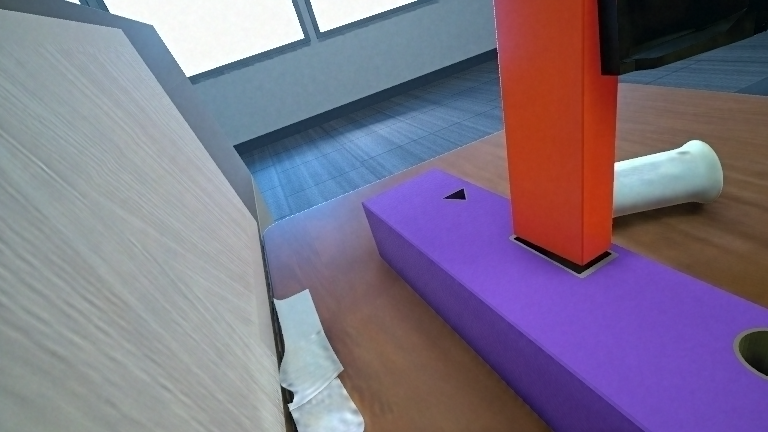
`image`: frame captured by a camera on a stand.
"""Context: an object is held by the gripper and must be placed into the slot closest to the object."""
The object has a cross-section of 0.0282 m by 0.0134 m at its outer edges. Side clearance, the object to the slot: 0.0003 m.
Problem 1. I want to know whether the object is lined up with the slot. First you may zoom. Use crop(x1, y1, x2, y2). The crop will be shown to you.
crop(338, 0, 768, 430)
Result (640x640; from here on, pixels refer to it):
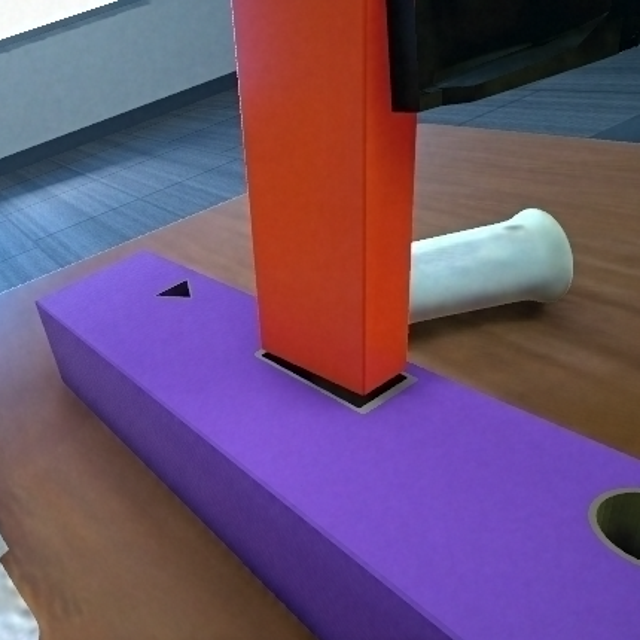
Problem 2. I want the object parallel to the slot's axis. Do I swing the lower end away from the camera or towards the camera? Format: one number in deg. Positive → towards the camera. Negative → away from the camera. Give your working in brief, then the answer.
If it were straight, the object would be seen about 54° from end-on
It's seen about 57° from end-on
Its upper end leans 57 - 54 = 3° away from the camera, so its lower end points towards the camera
So: -3
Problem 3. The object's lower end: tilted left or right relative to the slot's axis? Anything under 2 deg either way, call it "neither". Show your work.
Lower end at (328, 359)
50 mm back along its center line: (322, 133)
If it were straight, that would be at (308, 139)
The difference has a component of 14.4 px right
At about 5.9 px/mm, that's 14.4 / 5.9 = 2.4 mm
Its upper end leans asin(2.4 / 50) = 3° that way, so its lower end points left
So: left
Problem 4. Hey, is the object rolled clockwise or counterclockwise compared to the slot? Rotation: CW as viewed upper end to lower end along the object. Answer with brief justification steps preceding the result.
Across its lower end, its midline runs from (280, 338) to (386, 383)
Matched to the slot, that would run from (283, 337) to (383, 385)
So it's rolled about 3° counterclockwise
So: counterclockwise
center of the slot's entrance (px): (328, 365)
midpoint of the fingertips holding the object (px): (314, 40)
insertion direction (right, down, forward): [0.28, 0.84, 0.46]
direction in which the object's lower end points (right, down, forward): [0.22, 0.87, 0.44]
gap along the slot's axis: 1.8 mm
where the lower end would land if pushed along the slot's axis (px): (329, 365)
